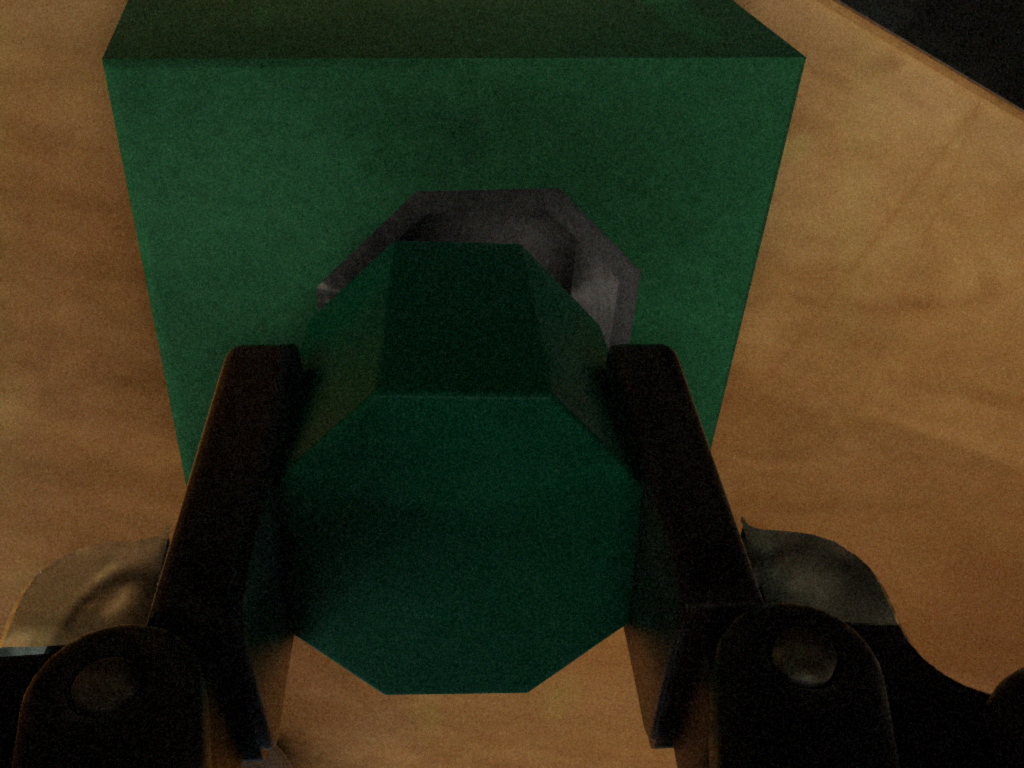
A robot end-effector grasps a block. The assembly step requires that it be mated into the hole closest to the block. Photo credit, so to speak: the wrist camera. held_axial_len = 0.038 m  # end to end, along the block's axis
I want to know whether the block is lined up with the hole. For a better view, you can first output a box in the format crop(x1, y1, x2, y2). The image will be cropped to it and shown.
crop(170, 60, 790, 680)
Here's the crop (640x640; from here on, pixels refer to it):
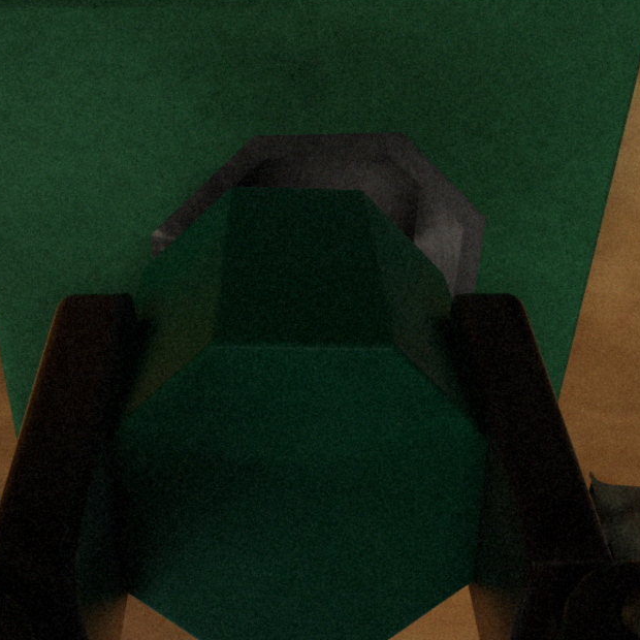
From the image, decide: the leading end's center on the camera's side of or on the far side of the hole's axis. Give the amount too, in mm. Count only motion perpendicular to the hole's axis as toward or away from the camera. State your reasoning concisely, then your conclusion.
Leading end at (293, 324), hole at (321, 283)
Gap along the axis ≈ 11.4 mm
Pushed straight in, it lands at (282, 275)
Its miss has a component of 17.9 px towards the camera
Scale that way ≈ 5.96 px/mm
Offset = 17.9 / 5.96 = 3.0 mm
=> Camera's side, 3.0 mm
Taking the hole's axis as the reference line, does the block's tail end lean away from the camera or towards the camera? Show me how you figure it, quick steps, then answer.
Leading end at (293, 324)
30 mm back along its center line: (297, 466)
If it were straight, that would be at (333, 495)
The difference has a component of 33.2 px towards the camera
At about 6.79 px/mm, that's 33.2 / 6.79 = 4.9 mm
Its tail end leans asin(4.9 / 30) = 9° that way, so its leading end points away from the camera
=> Towards
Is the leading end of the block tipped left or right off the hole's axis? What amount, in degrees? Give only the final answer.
Right, 5°
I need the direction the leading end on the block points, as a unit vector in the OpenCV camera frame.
[-0.06, -0.49, 0.87]
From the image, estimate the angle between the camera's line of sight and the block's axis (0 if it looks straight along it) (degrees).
29°
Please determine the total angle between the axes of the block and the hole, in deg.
11°
